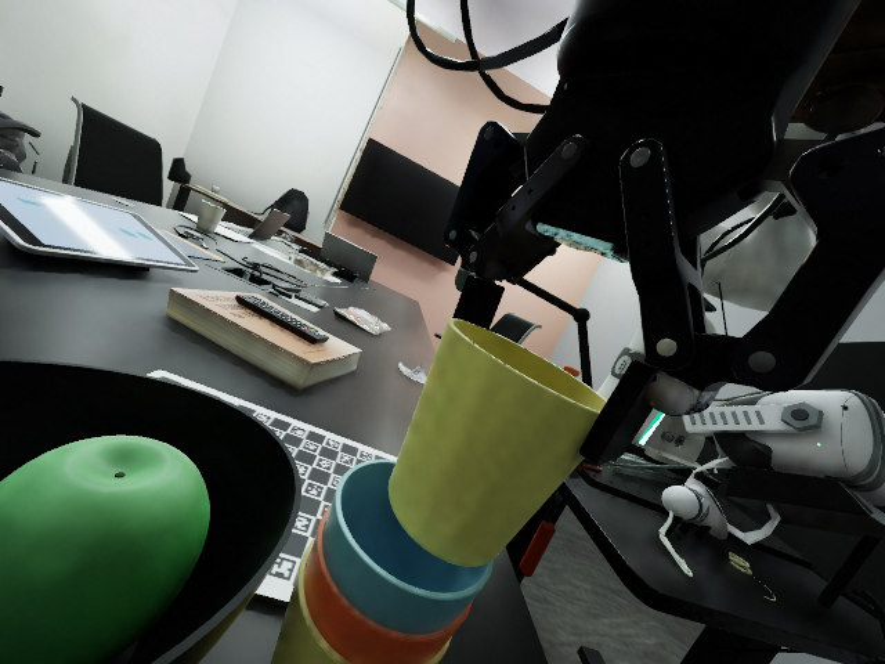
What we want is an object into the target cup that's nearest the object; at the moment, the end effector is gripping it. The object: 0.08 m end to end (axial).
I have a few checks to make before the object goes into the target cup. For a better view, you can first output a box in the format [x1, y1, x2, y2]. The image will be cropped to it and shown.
[250, 260, 650, 660]
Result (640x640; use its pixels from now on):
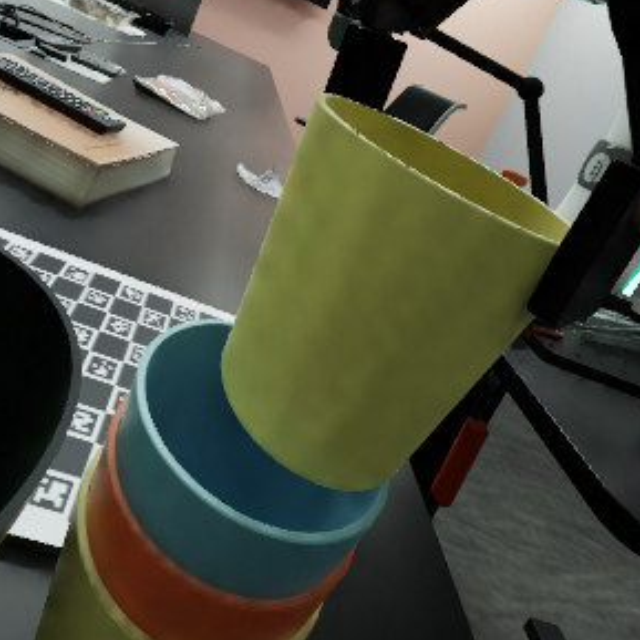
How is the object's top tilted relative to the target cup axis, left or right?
Right
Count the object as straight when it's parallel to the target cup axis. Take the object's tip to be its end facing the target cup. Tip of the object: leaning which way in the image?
Left
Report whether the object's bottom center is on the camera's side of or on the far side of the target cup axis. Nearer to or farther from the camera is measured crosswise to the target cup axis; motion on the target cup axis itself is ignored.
Far side
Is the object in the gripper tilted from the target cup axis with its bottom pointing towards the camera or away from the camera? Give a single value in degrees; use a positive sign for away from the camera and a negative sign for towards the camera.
+2.4
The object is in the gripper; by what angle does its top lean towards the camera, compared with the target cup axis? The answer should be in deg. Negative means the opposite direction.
+2.4
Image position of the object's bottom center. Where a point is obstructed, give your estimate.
[309, 399]
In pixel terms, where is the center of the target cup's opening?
[267, 407]
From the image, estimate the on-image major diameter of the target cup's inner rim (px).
266 px
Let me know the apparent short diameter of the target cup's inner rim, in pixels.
168 px
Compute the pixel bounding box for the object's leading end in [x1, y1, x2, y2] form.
[218, 329, 397, 495]
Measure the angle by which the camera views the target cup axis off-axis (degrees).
55.7 degrees
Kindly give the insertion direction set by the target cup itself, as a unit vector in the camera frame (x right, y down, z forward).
[-0.43, 0.89, 0.13]
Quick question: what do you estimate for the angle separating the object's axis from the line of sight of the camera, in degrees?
55.9 degrees
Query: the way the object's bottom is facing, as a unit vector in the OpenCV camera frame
[-0.45, 0.87, 0.17]
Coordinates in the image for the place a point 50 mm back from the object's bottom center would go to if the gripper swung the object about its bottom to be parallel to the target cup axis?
[387, 251]
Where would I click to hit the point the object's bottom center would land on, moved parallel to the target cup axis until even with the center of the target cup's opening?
[300, 418]
